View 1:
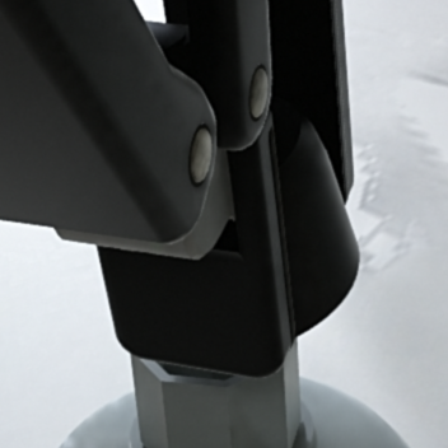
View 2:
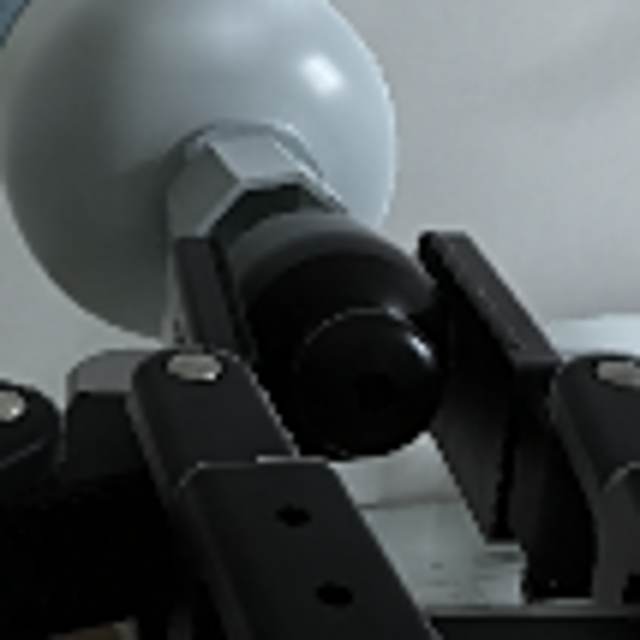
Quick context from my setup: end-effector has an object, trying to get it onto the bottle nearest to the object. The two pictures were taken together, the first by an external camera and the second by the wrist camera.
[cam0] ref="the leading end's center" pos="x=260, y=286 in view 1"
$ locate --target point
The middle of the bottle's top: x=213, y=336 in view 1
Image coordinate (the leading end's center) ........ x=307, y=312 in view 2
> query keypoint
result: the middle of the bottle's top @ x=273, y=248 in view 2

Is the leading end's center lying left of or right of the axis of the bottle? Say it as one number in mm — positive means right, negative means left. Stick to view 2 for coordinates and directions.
+2.6
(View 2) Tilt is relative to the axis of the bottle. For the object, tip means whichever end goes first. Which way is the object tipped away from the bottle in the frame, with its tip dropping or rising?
dropping
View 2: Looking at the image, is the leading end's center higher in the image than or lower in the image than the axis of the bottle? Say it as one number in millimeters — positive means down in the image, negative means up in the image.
+6.3
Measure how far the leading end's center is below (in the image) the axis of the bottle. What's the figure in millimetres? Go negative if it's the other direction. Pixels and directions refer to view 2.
+6.3
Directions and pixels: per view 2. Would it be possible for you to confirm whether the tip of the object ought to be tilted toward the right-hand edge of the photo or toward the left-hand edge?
It ought to be tilted toward the left-hand edge.
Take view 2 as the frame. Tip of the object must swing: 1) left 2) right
1
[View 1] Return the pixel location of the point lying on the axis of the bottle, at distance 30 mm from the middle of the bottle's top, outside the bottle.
x=196, y=138
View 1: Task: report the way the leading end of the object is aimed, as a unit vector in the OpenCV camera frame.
[0.33, 0.74, 0.59]
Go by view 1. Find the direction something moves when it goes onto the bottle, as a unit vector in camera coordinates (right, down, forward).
[0.07, 0.82, 0.56]
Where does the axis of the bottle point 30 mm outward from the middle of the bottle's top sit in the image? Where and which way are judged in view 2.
x=353, y=350
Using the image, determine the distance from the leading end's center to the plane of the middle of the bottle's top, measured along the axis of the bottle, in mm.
7.3 mm
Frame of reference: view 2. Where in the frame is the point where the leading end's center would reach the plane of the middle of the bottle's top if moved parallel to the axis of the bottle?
x=289, y=289
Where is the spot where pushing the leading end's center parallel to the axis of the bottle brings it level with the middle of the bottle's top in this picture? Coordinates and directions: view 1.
x=263, y=332
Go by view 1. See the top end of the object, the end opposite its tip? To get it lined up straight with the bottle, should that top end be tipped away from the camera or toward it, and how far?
Away from the camera, 3 degrees.
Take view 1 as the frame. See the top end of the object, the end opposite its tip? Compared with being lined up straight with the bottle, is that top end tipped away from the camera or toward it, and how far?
Toward the camera, 3 degrees.
